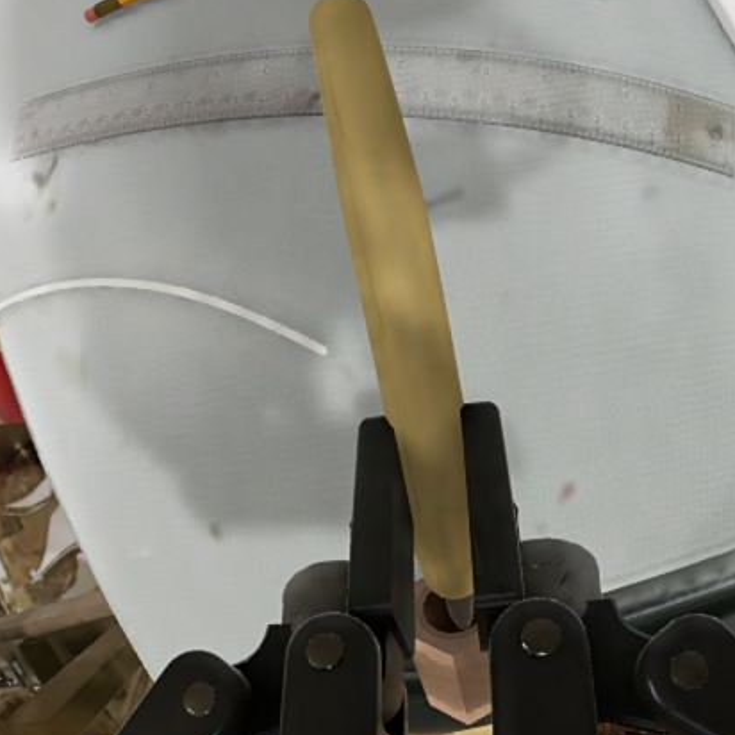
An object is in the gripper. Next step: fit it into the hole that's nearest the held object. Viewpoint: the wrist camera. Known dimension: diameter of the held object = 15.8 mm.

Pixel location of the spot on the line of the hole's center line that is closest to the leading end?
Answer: (452, 598)
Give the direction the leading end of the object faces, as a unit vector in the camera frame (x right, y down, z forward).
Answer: [0.19, 0.73, 0.65]
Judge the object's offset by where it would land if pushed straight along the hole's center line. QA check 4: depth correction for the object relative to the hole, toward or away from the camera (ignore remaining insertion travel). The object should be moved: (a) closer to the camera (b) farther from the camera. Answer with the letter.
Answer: b
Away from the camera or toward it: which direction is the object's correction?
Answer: Away from the camera.
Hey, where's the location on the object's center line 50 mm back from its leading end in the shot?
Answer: (436, 471)
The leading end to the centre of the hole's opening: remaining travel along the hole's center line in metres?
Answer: 0.0036 m
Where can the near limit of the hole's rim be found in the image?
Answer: (458, 632)
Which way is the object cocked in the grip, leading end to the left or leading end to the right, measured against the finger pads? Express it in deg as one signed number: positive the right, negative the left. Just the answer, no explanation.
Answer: 1
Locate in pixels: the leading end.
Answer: (463, 623)
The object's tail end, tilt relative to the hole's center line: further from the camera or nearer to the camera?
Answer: further
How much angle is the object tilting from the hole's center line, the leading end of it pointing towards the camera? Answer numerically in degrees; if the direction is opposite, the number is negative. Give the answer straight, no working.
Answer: 5
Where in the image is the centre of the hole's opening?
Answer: (453, 606)
